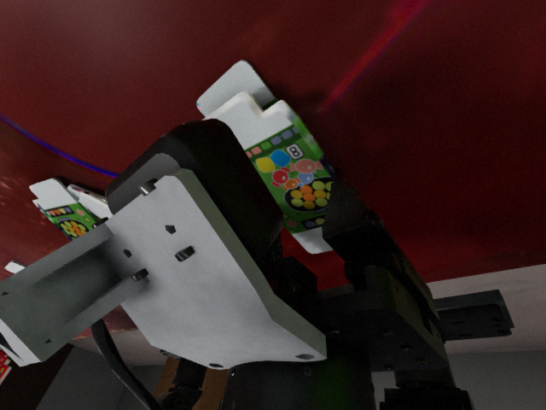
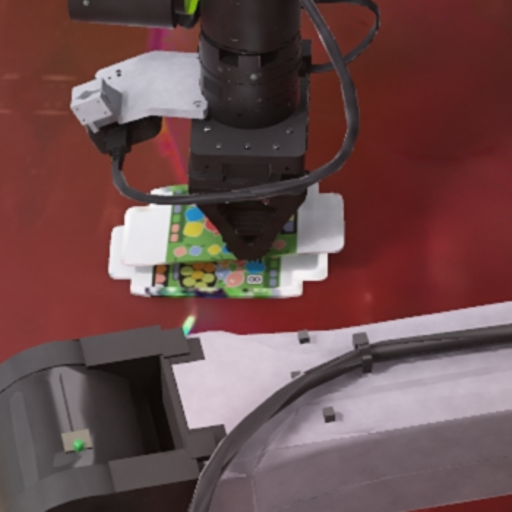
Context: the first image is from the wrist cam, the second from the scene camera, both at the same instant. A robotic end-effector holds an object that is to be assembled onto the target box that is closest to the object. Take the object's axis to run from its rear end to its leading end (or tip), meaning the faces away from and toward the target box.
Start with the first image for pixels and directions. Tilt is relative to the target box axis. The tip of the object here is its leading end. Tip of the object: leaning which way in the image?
Right
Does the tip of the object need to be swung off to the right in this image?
No.
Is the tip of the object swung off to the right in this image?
Yes.
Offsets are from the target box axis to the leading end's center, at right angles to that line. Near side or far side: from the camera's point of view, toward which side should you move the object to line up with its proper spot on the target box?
Far side
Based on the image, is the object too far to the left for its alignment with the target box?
No
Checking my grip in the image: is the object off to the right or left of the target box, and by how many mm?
Right, 14.8 mm
